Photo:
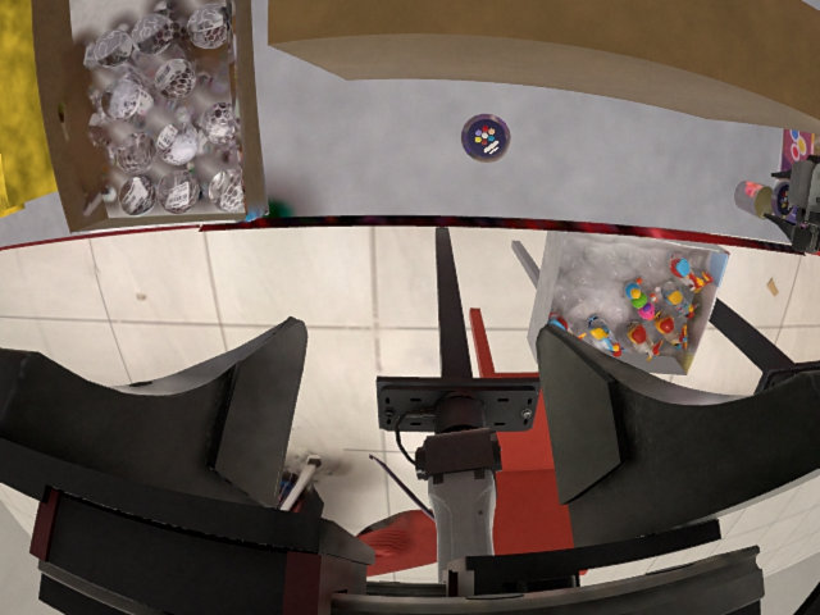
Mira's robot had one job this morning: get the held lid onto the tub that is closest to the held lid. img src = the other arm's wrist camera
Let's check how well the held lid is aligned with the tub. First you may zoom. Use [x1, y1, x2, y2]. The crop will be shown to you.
[690, 120, 820, 250]
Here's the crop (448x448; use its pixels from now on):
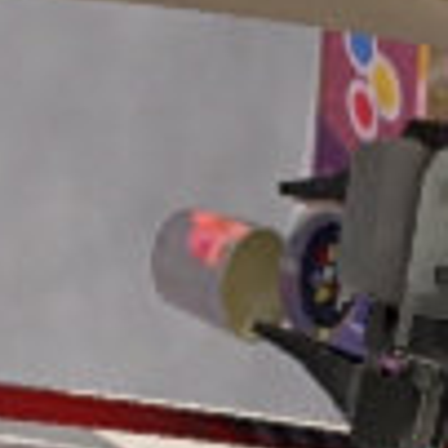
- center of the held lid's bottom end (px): x=318, y=273
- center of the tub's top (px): x=260, y=286
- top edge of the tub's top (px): x=268, y=248
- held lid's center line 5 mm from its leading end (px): x=328, y=275
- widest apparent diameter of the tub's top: 76 px
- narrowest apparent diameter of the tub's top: 49 px
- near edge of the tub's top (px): x=236, y=277
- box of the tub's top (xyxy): [234, 247, 284, 324]
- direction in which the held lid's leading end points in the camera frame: [-0.03, -0.36, 0.93]
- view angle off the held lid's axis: 53 deg
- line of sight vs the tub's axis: 46 deg
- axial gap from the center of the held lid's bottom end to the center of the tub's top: 28.8 mm
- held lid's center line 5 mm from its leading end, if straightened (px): x=328, y=276
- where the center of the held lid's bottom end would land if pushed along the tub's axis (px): x=266, y=254
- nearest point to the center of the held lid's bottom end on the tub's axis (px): x=311, y=306

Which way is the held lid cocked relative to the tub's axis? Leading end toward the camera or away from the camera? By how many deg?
toward, 4 deg
